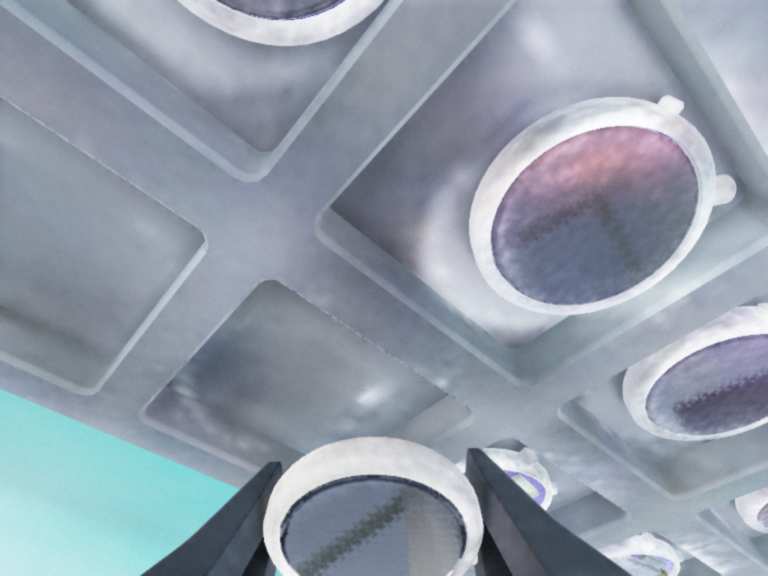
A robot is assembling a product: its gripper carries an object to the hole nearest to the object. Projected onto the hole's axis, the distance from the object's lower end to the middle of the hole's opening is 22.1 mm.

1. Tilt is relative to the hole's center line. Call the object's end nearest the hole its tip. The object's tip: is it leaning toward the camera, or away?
away
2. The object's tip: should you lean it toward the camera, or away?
toward
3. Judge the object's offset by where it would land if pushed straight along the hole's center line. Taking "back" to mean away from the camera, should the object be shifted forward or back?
forward
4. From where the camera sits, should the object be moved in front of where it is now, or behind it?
in front
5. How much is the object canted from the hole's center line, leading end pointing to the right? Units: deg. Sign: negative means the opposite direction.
0.4
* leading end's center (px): (373, 510)
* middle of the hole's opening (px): (307, 417)
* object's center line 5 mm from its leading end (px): (373, 531)
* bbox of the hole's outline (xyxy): [134, 273, 482, 506]
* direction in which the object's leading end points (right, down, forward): [-0.01, -0.40, 0.91]
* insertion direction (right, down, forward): [0.01, -0.59, 0.81]
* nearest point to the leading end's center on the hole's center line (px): (291, 502)
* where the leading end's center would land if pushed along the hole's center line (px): (376, 425)
